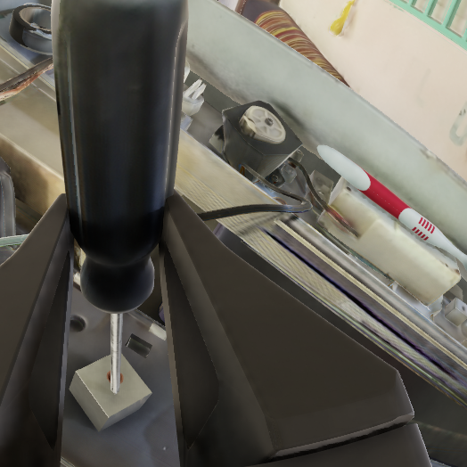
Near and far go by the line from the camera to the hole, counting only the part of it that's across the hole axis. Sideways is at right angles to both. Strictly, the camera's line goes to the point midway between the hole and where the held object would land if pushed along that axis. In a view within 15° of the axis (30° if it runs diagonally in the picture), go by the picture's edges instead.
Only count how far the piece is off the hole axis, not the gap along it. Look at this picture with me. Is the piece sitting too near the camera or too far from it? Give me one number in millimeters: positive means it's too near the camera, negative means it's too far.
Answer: +8.2 mm
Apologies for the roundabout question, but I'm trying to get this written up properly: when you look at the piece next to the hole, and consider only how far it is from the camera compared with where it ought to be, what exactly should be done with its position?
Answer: Move it farther from the camera
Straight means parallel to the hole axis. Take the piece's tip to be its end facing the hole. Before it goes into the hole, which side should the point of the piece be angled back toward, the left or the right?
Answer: It should be angled back toward the left.
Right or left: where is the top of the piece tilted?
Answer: left
